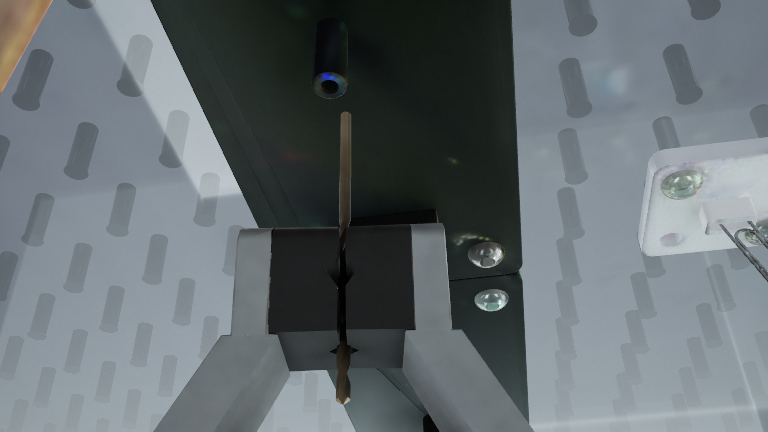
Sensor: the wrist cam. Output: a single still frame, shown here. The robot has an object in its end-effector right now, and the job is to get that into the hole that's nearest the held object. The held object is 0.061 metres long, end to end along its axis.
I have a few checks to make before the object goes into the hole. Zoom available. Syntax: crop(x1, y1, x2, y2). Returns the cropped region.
crop(250, 10, 500, 260)
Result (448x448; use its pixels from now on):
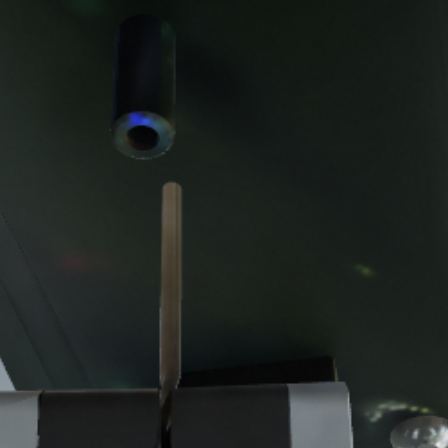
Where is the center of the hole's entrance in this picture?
(142, 138)
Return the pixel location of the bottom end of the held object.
(171, 188)
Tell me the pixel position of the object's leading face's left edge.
(162, 187)
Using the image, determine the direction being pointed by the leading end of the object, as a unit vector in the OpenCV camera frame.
[-0.03, -0.72, 0.69]
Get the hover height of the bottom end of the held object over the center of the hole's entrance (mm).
7
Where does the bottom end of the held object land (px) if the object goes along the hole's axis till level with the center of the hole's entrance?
(172, 140)
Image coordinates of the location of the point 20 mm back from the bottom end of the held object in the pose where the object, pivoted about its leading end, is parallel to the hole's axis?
(169, 337)
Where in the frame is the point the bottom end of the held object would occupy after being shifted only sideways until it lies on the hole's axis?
(140, 185)
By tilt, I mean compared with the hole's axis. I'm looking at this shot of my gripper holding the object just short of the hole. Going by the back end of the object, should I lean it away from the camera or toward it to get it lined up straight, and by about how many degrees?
Away from the camera, 6°
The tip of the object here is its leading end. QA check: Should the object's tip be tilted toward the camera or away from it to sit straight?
The tip should be tilted 6° toward the camera.
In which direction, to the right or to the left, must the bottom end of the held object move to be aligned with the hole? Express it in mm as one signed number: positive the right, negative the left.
-3
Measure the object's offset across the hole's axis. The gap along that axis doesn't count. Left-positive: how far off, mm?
-3 mm
